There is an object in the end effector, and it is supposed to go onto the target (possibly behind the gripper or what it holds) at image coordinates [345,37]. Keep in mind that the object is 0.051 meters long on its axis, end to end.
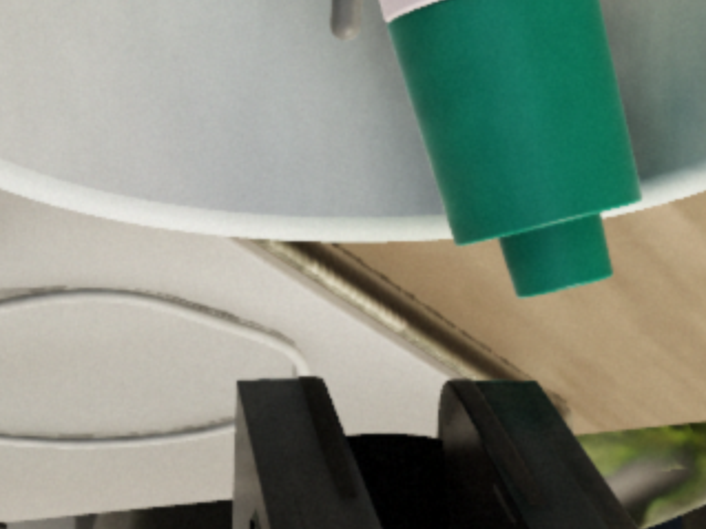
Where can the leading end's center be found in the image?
[373, 450]

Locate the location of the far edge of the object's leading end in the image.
[373, 466]

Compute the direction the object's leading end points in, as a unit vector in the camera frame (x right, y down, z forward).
[0.01, -0.95, 0.31]

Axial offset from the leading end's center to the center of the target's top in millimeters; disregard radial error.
35 mm

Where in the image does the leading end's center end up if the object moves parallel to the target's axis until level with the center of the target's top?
[367, 58]

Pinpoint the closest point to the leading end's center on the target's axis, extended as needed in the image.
[350, 436]

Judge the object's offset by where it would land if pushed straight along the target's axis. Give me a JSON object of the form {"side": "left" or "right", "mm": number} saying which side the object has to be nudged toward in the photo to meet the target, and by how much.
{"side": "left", "mm": 2}

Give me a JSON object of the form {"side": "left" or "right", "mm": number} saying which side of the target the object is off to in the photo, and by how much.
{"side": "right", "mm": 2}

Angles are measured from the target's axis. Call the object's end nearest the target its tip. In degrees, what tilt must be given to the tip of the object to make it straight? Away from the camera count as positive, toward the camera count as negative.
+2°

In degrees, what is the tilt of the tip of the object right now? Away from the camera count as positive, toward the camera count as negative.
-2°

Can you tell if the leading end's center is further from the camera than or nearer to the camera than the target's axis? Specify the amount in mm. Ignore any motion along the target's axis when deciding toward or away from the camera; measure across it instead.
Further, 4 mm

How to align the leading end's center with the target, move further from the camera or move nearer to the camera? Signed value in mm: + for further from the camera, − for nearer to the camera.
-4

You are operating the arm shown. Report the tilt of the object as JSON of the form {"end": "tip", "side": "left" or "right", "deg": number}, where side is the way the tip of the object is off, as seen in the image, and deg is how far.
{"end": "tip", "side": "left", "deg": 2}
